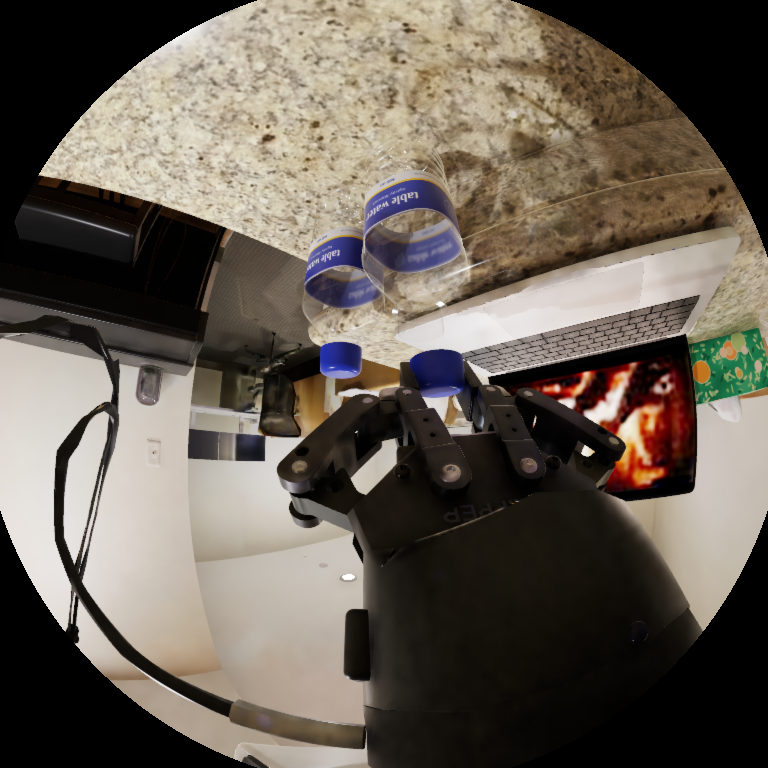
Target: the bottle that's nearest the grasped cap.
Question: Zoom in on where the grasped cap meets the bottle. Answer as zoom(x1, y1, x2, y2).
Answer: zoom(370, 300, 500, 430)
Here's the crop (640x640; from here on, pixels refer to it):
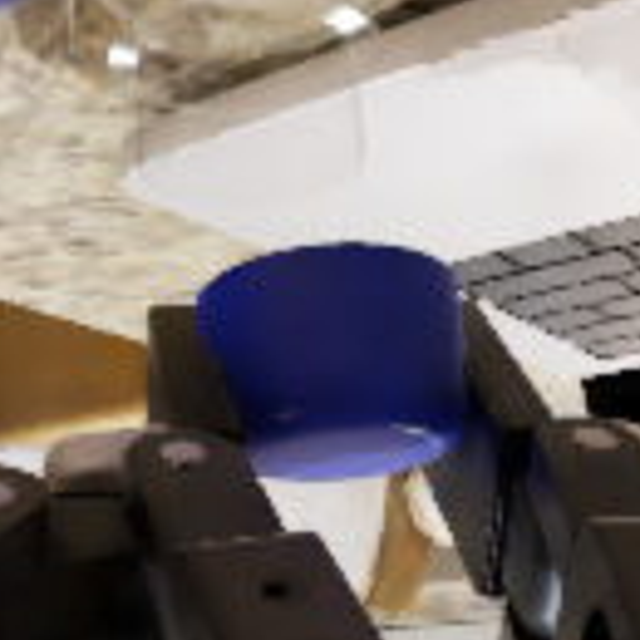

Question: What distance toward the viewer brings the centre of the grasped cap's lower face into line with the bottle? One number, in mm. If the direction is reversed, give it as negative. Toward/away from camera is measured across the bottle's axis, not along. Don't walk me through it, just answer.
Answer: 14

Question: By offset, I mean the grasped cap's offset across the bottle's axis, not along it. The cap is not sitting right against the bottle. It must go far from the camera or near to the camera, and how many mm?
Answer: Near to the camera, by 14 mm.

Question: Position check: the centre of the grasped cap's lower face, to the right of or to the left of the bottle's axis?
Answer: right

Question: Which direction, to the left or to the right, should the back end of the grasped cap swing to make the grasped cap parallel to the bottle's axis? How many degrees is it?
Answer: 1° left

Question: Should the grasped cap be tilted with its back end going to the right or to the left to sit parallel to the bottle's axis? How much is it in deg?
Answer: 1° left

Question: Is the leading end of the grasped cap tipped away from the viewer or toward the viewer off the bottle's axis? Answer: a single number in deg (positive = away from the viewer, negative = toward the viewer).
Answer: 4

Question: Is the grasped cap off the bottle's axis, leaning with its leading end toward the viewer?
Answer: no

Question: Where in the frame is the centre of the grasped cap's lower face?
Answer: (326, 294)

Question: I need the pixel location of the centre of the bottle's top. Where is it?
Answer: (252, 167)

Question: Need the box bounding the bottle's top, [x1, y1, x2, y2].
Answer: [141, 120, 363, 207]

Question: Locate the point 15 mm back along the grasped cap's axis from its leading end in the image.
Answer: (337, 414)

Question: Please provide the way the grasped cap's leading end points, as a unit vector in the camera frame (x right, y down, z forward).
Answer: [-0.02, -0.95, 0.30]

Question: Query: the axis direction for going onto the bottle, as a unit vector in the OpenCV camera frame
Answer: [-0.02, -0.98, 0.22]

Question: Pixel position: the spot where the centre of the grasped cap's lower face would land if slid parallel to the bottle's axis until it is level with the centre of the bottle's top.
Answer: (319, 206)

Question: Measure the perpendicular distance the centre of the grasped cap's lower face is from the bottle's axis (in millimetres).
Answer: 15
